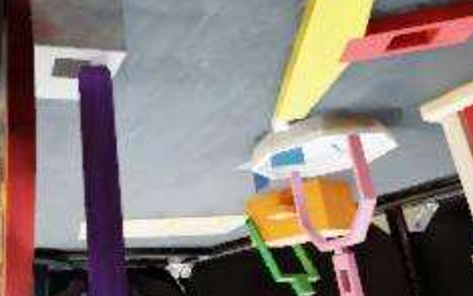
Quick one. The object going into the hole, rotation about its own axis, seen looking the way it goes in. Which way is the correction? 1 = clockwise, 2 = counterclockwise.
1

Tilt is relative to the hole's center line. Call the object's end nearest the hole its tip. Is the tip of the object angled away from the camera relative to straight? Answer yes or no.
no

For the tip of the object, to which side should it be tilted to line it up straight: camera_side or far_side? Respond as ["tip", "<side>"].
["tip", "far_side"]

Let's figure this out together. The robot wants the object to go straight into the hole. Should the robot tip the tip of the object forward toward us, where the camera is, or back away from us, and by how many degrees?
Back away from us, 2 degrees.

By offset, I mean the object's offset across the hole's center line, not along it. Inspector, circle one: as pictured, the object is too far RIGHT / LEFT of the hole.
Right

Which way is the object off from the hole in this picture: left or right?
right
